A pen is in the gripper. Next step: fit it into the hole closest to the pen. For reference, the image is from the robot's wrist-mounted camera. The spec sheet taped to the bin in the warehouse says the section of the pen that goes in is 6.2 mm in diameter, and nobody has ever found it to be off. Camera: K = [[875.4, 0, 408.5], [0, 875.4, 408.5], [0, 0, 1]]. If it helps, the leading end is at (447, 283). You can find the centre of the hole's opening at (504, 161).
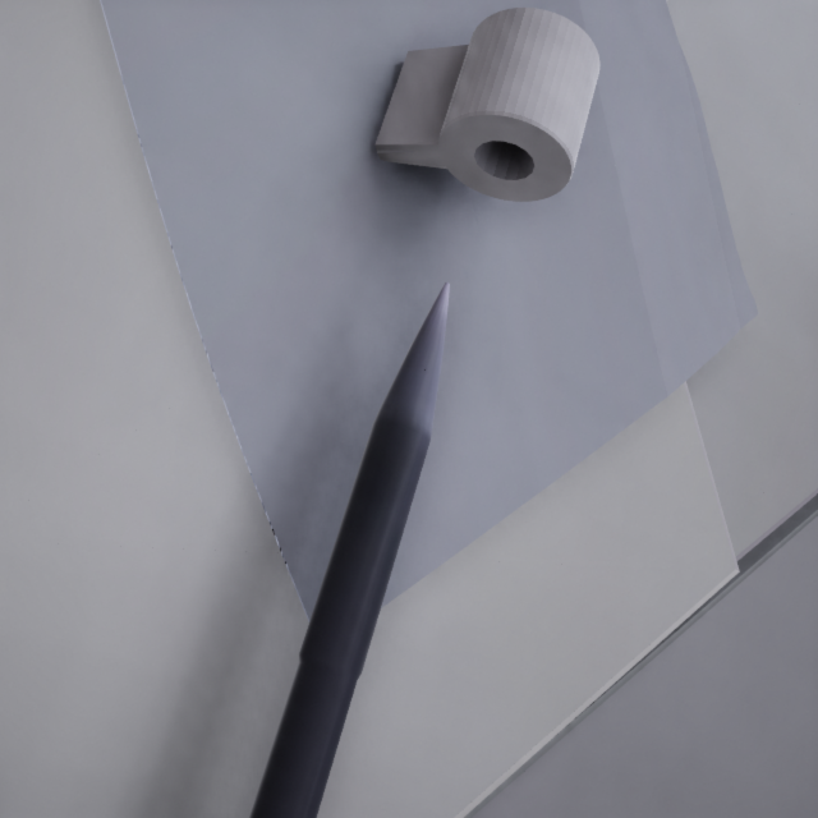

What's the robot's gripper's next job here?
Move the pen 3.1 mm right and 3.8 mm to the near side. Then guide it straight in.

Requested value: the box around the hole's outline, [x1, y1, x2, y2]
[474, 140, 533, 180]

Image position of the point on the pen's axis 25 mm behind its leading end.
(403, 428)

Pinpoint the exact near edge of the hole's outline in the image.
(510, 142)

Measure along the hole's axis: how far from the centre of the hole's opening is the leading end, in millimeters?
22.0 mm

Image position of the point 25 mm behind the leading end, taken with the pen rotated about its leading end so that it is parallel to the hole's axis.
(403, 429)

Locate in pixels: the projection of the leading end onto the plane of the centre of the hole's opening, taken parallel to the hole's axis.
(481, 168)
